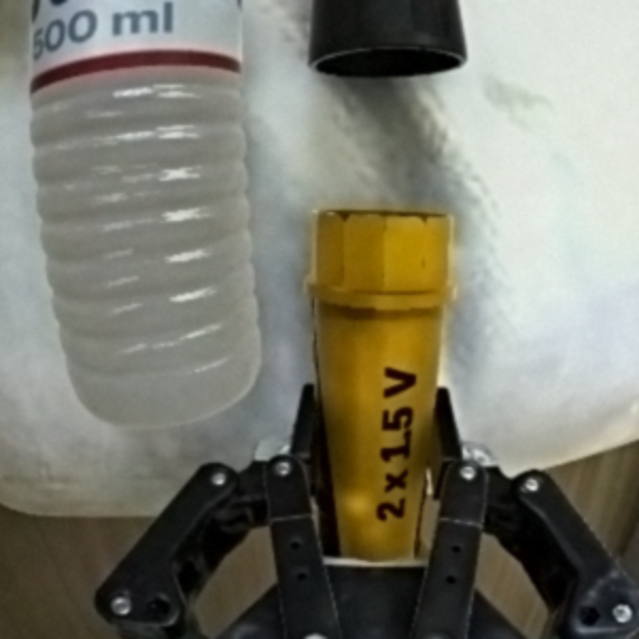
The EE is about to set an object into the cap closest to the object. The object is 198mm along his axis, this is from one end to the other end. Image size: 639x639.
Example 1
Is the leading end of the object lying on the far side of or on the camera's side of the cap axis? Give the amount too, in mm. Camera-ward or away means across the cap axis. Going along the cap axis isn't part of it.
Hard to tell from this view: somewhere between 16.0 mm to the camera's side and 1.0 mm to the camera's side. A closer look or another angle would help.

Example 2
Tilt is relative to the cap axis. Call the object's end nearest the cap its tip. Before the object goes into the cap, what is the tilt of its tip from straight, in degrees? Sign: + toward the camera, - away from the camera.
-3.9°

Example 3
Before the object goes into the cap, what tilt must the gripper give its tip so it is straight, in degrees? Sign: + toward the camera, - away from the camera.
+3.9°

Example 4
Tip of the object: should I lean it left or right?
Left.

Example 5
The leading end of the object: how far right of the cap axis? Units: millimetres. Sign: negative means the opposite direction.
-3.5

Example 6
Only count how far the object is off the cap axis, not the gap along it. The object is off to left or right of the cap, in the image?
Left

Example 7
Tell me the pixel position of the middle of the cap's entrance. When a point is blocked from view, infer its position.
[387, 64]

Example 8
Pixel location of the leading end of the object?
[383, 212]

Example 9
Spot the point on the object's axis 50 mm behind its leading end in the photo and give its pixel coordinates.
[377, 360]

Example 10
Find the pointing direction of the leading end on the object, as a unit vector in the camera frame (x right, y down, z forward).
[0.03, -0.98, -0.21]

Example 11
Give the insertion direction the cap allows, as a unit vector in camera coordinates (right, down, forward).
[-0.04, -0.96, -0.27]

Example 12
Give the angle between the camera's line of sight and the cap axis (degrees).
78.4°

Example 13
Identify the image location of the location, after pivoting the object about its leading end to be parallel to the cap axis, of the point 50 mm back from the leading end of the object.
[387, 356]

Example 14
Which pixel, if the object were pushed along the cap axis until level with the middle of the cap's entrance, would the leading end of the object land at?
[376, 62]
